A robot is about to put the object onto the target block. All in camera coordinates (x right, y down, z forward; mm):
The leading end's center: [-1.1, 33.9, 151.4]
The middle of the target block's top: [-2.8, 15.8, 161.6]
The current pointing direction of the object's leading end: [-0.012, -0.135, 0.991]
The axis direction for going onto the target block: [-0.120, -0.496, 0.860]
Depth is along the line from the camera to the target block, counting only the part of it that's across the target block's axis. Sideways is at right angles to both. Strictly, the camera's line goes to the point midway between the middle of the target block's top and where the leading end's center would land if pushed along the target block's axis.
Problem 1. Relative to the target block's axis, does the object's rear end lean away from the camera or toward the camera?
toward
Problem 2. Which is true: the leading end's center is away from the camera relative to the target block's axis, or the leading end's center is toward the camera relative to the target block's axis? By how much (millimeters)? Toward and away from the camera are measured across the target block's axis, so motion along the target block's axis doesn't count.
10 mm away
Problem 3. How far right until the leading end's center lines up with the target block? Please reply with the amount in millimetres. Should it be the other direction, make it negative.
2
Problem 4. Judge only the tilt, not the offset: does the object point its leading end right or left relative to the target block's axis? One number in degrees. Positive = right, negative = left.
3
